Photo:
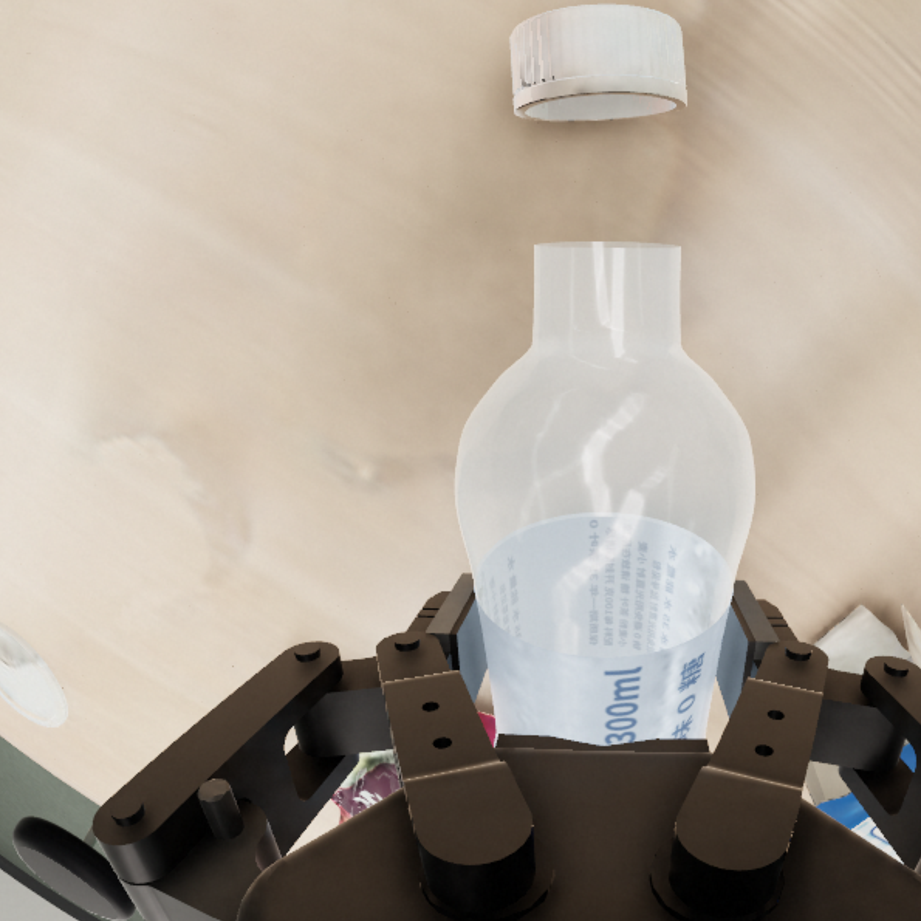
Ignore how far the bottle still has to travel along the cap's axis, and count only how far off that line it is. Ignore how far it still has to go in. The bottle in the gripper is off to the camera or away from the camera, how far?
To the camera, 8.9 mm.
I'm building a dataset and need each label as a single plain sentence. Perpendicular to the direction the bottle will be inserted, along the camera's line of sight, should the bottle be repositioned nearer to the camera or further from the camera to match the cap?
It should be repositioned further from the camera.
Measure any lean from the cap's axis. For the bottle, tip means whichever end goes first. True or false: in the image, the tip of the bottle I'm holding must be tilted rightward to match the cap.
False
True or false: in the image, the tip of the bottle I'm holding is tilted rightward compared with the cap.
True
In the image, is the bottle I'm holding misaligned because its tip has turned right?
Yes
